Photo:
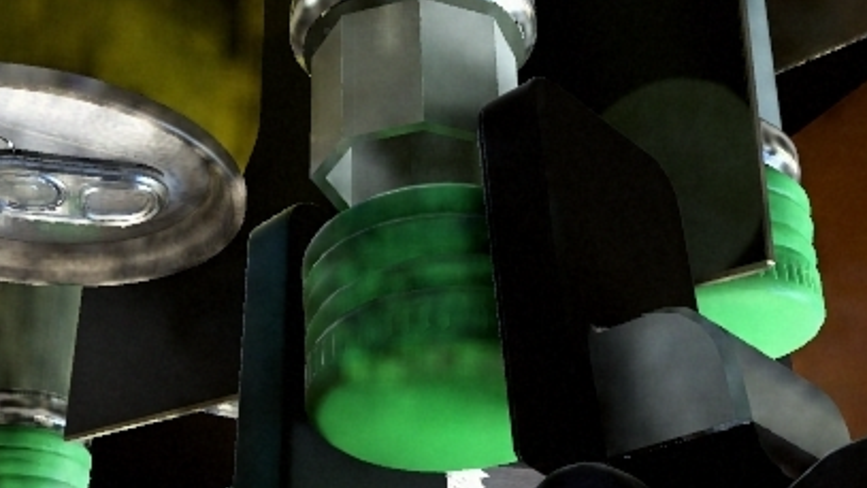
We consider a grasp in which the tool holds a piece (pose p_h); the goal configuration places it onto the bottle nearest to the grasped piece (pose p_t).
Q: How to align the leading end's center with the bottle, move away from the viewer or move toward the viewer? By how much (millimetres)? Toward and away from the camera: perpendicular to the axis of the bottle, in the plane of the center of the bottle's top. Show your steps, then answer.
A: Leading end at (438, 251), bottle at (418, 178)
Gap along the axis ≈ 7.2 mm
Pushed straight on, it lands at (436, 185)
Its miss has a component of 7.5 px away from the viewer
Scale that way ≈ 5.04 px/mm
Offset = 7.5 / 5.04 = 1.5 mm
Answer: 1.5 mm toward
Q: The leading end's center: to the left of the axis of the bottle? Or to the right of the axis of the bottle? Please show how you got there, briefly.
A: Leading end at (438, 251), bottle at (418, 178)
Gap along the axis ≈ 7.2 mm
Pushed straight on, it lands at (436, 185)
Its miss has a component of 17.1 px to the right
Scale that way ≈ 10.31 px/mm
Offset = 17.1 / 10.31 = 1.7 mm
Answer: right
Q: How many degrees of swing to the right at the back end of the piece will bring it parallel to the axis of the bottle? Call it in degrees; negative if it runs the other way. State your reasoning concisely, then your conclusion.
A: Leading end at (438, 251)
10 mm back along its center line: (444, 345)
If it were straight, that would be at (442, 350)
The difference has a component of 2.2 px to the right
At about 11.02 px/mm, that's 2.2 / 11.02 = 0.2 mm
Its back end leans asin(0.2 / 10) = 1° that way, so its leading end points to the left
Answer: -1
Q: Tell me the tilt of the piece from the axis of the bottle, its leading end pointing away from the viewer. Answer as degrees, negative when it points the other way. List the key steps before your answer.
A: Leading end at (438, 251)
10 mm back along its center line: (444, 345)
If it were straight, that would be at (442, 350)
The difference has a component of 4.7 px toward the viewer
At about 4.29 px/mm, that's 4.7 / 4.29 = 1.1 mm
Its back end leans asin(1.1 / 10) = 6° that way, so its leading end points away from the viewer
Answer: 6
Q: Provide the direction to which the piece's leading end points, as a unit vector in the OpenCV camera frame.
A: [-0.02, -0.79, 0.61]
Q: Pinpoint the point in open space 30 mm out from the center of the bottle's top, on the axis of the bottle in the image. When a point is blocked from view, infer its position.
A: (427, 484)
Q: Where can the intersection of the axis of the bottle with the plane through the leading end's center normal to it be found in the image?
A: (420, 245)
